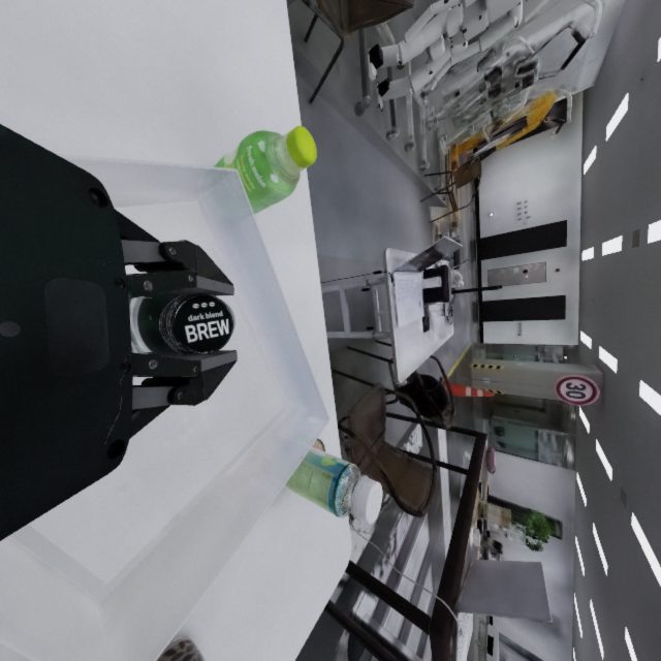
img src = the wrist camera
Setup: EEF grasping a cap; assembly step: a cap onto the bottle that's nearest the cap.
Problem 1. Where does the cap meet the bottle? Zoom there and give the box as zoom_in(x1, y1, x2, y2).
zoom_in(80, 220, 250, 390)
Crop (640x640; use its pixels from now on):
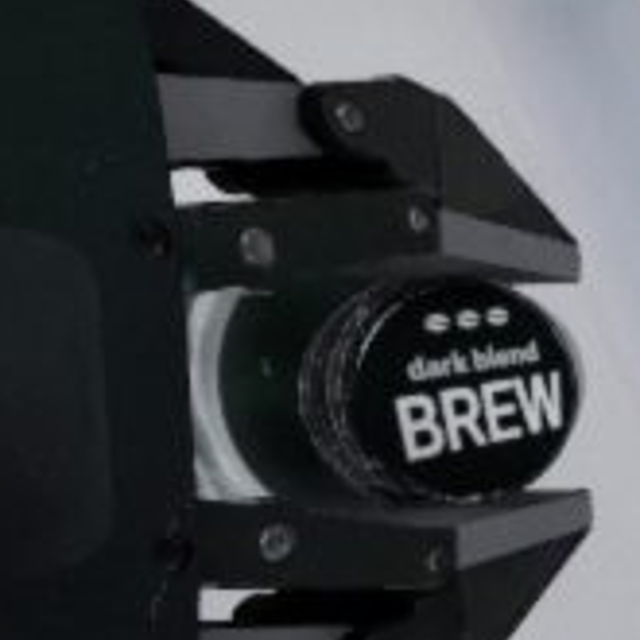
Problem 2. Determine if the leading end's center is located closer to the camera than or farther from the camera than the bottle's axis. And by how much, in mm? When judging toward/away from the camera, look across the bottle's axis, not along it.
closer, 15.0 mm
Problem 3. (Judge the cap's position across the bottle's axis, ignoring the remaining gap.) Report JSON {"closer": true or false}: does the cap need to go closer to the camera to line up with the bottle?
{"closer": false}
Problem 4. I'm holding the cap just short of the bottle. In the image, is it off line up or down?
down
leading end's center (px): [424, 391]
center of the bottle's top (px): [502, 379]
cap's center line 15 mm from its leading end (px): [468, 390]
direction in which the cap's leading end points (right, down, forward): [-0.81, 0.00, 0.59]
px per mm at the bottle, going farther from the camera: 5.3
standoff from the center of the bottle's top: 3.0 mm
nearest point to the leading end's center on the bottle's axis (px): [510, 378]
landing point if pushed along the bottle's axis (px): [417, 392]
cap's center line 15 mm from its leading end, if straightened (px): [465, 389]
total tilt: 1°
